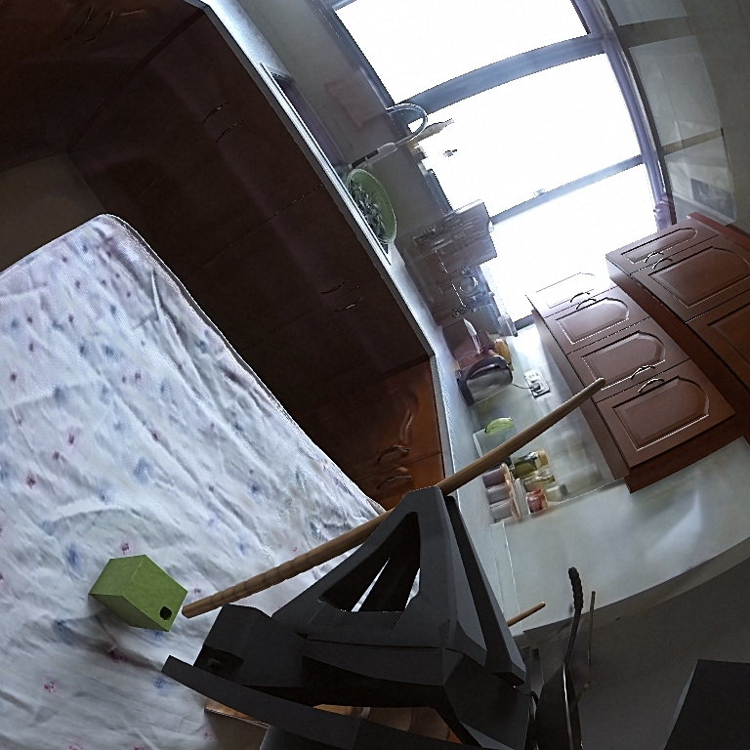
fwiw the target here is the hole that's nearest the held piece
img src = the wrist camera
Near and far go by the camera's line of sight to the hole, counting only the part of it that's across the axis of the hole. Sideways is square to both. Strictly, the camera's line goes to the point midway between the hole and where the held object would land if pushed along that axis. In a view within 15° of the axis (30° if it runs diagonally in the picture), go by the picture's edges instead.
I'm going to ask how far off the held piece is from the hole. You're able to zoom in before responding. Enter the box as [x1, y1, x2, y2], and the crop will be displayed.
[120, 570, 220, 670]
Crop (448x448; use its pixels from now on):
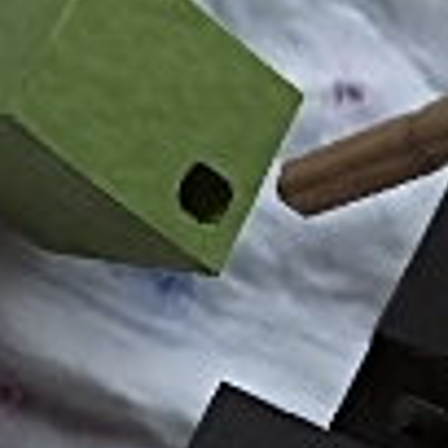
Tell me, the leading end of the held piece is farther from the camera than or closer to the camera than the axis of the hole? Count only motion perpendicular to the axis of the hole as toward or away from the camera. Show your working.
Leading end at (296, 189), hole at (205, 194)
Gap along the axis ≈ 15.3 mm
Pushed straight in, it lands at (233, 187)
Its miss has a component of 29.2 px farther from the camera
Scale that way ≈ 6.1 px/mm
Offset = 29.2 / 6.1 = 4.8 mm
Answer: farther
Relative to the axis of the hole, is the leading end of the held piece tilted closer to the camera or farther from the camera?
closer
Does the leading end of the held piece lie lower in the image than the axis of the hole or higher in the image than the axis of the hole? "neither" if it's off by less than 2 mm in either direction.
neither
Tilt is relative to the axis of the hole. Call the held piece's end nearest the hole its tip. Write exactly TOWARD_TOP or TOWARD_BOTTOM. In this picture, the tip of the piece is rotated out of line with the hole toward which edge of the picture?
TOWARD_BOTTOM
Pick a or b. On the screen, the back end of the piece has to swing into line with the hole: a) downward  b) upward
a
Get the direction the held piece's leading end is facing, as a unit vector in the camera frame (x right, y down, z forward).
[-0.83, 0.55, 0.13]
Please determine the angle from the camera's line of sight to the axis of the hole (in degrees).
32
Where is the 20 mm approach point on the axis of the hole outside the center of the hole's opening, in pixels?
(288, 199)
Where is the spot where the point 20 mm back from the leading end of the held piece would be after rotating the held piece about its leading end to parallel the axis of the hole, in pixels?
(389, 192)
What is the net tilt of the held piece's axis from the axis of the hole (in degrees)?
15
